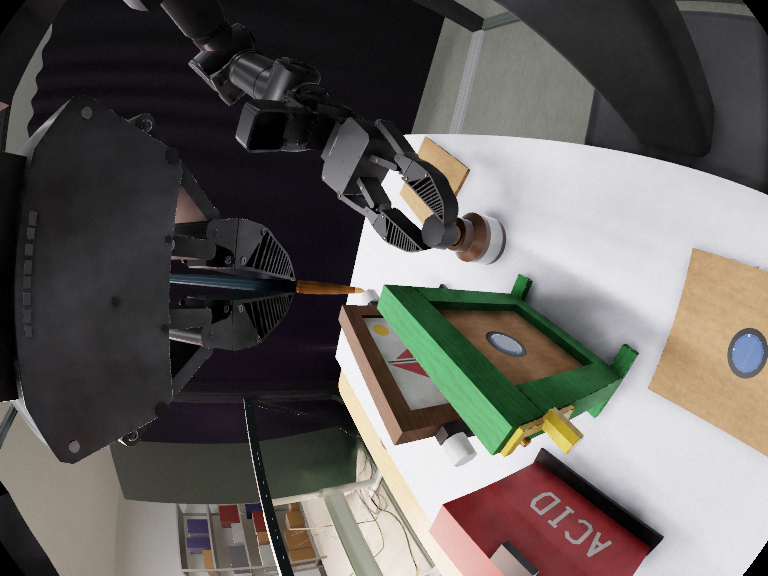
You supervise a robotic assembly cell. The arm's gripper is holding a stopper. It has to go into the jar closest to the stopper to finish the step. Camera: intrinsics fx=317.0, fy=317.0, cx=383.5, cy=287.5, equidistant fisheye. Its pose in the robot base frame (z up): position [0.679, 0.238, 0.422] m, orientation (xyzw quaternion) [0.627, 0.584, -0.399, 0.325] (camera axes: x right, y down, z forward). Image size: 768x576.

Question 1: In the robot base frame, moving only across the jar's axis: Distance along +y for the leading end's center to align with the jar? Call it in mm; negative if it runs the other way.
-2.0

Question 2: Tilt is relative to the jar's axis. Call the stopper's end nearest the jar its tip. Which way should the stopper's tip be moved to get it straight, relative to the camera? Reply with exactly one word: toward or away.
toward

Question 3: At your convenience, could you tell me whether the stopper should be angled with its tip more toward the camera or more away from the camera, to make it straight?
Toward

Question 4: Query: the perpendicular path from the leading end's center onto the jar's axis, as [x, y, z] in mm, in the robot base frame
[-2.4, -2.0, 0.0]

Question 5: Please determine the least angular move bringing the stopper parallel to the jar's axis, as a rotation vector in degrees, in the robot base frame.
[7, -1, 0]

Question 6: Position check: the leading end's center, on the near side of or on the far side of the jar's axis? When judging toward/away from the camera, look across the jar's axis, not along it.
Near side
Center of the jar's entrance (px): (454, 233)
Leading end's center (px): (453, 235)
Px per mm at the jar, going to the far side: 0.6
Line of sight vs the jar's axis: 51°
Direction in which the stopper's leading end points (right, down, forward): [0.81, 0.05, 0.58]
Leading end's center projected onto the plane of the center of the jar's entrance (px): (455, 235)
